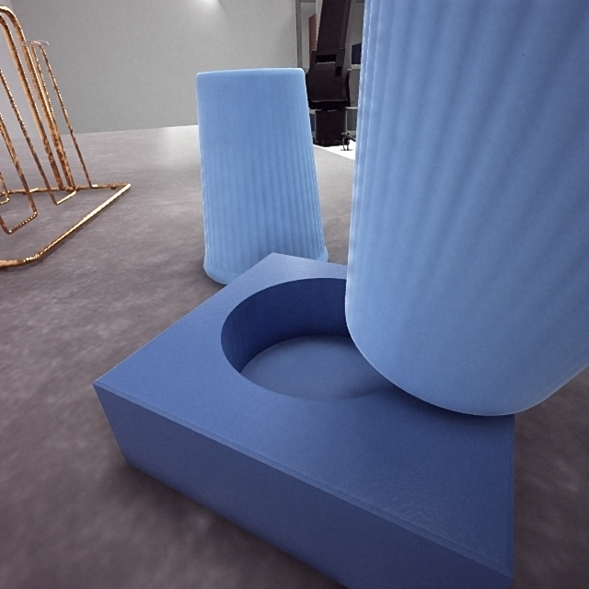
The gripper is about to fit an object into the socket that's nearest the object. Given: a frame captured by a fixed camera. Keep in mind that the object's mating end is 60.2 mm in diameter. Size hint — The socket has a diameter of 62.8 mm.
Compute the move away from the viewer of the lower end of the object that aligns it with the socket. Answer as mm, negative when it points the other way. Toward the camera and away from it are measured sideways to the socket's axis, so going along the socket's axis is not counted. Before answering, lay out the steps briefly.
Bottom at (444, 326), socket at (322, 324)
Gap along the axis ≈ 6.4 mm
Pushed straight in, it lands at (440, 345)
Its miss has a component of 8.6 px toward the viewer
Scale that way ≈ 1.99 px/mm
Offset = 8.6 / 1.99 = 4.3 mm
So: 4.3
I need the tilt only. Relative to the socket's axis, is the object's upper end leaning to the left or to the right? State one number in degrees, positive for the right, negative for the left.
9
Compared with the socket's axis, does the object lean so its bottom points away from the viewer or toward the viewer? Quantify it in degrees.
9° away
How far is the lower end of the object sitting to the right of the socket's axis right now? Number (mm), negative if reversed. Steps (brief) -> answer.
Bottom at (444, 326), socket at (322, 324)
Gap along the axis ≈ 6.4 mm
Pushed straight in, it lands at (440, 345)
Its miss has a component of 119.5 px to the right
Scale that way ≈ 3.48 px/mm
Offset = 119.5 / 3.48 = 34.3 mm
So: 34.3
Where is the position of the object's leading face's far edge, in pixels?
(440, 269)
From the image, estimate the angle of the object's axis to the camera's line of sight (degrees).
50
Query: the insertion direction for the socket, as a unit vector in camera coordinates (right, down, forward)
[0.04, 0.87, 0.50]
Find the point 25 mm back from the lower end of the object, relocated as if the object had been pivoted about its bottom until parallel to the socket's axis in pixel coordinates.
(461, 240)
